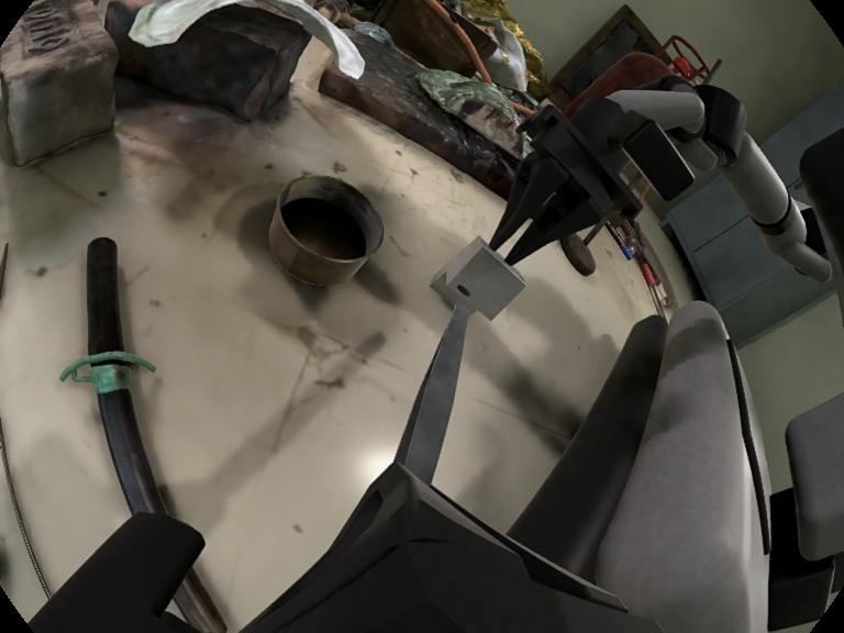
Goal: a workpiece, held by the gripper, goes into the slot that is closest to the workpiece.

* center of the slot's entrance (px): [463, 290]
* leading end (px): [462, 307]
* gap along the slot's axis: 32.6 mm
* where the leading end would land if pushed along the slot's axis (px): [460, 290]

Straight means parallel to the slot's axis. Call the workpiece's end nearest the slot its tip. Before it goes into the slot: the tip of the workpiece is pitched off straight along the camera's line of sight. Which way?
Away from the lens

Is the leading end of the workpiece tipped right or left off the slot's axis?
right

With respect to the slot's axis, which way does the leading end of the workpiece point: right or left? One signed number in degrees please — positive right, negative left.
9
